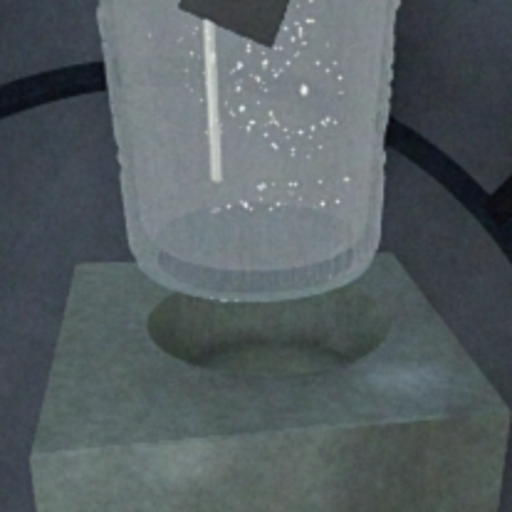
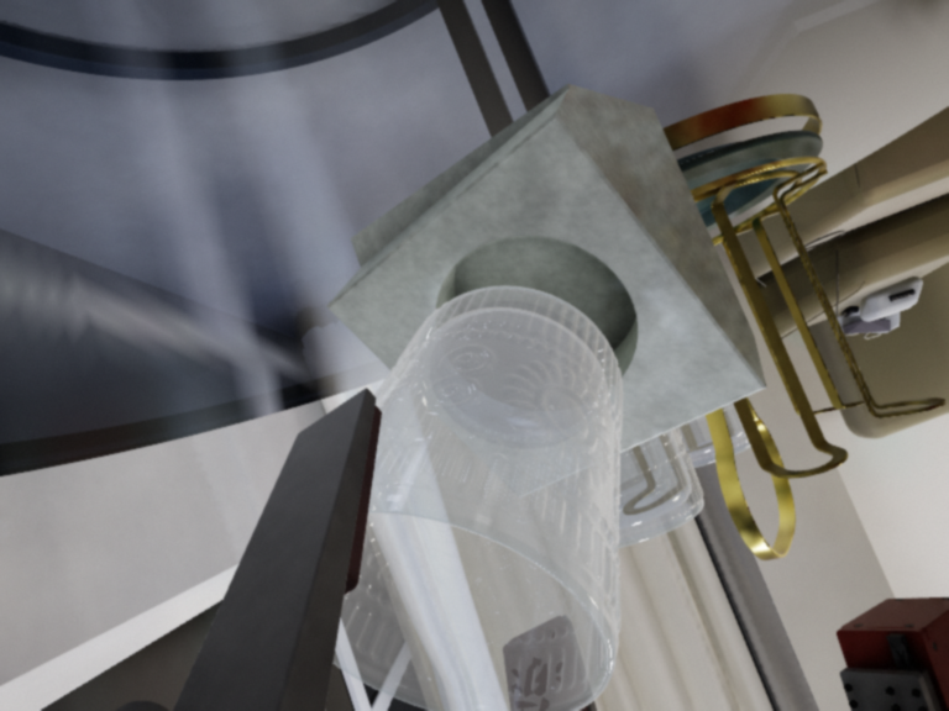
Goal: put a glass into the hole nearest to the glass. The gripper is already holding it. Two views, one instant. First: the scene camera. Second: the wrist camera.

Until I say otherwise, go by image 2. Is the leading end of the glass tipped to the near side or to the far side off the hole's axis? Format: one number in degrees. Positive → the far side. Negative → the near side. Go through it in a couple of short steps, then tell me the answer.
If it were straight, the glass would be seen about 37° from end-on
It's seen about 38° from end-on
Its back end leans 38 - 37 = 1° to the far side, so its leading end points to the near side
Final answer: -1
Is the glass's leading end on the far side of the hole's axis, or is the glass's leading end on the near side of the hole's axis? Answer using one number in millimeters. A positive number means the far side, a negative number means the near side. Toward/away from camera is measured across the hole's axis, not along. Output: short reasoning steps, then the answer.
Image 2: leading end at (516, 372), hole at (532, 330)
Image 1: leading end at (258, 257), hole at (272, 317)
Let g be the gap along the axis, d the offset away from image 2's camera, and s the offset to the right in image 2
s ≈ -1.3 mm
In image 2 it looks 15.1 mm out along the axis: 0.54 g + 0.84 d = 15.1
In image 1 it looks 18.1 mm out along the axis: 0.91 g - 0.29 d - 0.31 s = 18.1
Solving: g = 20.9 mm, d = 4.5 mm
Final answer: 4.5
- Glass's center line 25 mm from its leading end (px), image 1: (256, 175)
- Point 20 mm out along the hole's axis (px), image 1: (272, 257)
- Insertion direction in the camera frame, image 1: [-0.07, 0.92, 0.38]
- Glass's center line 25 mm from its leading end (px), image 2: (500, 419)
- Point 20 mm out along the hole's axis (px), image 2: (523, 361)
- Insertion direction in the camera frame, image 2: [0.24, -0.55, 0.80]
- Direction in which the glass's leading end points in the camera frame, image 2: [0.24, -0.56, 0.79]
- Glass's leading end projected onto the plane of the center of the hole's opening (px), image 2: (526, 339)
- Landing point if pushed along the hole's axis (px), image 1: (258, 320)
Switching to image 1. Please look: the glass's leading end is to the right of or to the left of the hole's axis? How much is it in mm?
Left, 4.2 mm
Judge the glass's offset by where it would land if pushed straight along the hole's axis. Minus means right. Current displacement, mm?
4.2 mm
